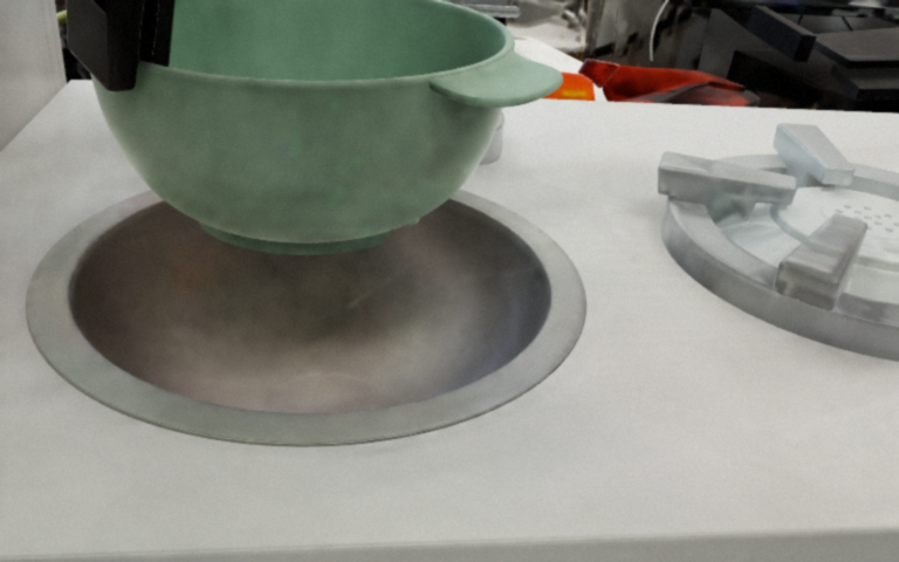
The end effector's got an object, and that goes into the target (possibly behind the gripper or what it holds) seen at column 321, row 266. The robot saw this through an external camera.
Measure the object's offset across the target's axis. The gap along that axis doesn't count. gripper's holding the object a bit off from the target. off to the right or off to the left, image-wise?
to the left
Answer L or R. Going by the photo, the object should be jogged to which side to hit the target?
R
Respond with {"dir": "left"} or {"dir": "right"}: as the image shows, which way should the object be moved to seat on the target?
{"dir": "right"}
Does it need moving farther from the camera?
No.
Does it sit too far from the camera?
Yes.
